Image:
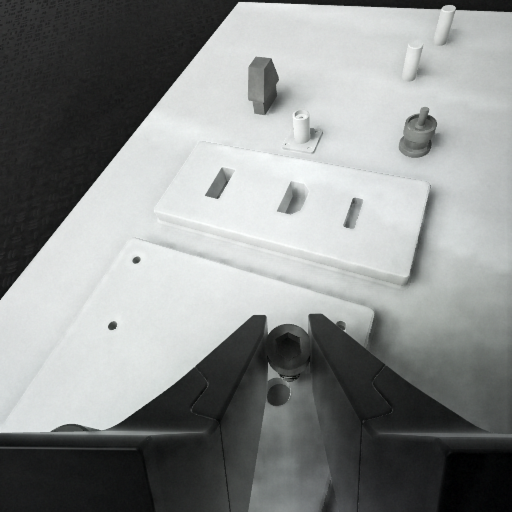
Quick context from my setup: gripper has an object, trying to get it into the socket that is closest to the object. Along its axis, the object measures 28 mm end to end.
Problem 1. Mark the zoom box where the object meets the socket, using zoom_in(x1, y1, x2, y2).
zoom_in(220, 300, 340, 420)
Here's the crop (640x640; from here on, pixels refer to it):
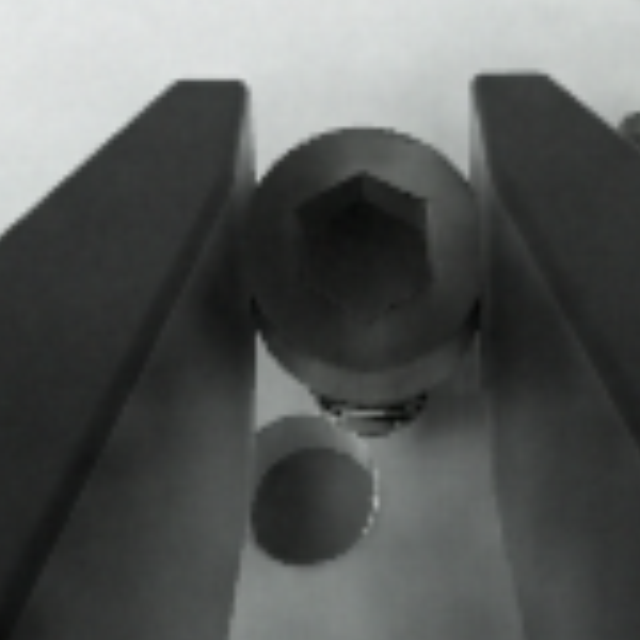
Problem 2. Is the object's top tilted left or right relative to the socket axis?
right
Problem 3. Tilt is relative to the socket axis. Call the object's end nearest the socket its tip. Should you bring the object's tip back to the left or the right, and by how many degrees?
The right, 3°
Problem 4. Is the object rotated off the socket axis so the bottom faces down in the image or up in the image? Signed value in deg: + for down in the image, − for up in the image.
-2
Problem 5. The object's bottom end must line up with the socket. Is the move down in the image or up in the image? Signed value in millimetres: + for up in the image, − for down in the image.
-6.8
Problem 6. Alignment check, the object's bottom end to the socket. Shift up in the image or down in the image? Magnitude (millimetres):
down, 6.8 mm
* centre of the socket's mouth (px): x=304, y=487
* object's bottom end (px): x=369, y=369
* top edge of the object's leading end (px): x=366, y=303
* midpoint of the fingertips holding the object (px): x=342, y=166
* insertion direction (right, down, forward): [0.15, 0.52, 0.84]
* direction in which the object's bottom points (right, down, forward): [0.09, 0.50, 0.86]
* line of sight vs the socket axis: 13 degrees
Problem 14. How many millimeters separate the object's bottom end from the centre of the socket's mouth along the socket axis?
Unclear from nearly end-on: about 0 to 4 mm. A side view would help.
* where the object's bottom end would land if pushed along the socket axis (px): x=370, y=373
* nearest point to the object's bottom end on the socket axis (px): x=302, y=483
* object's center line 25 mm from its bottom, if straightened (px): x=336, y=244
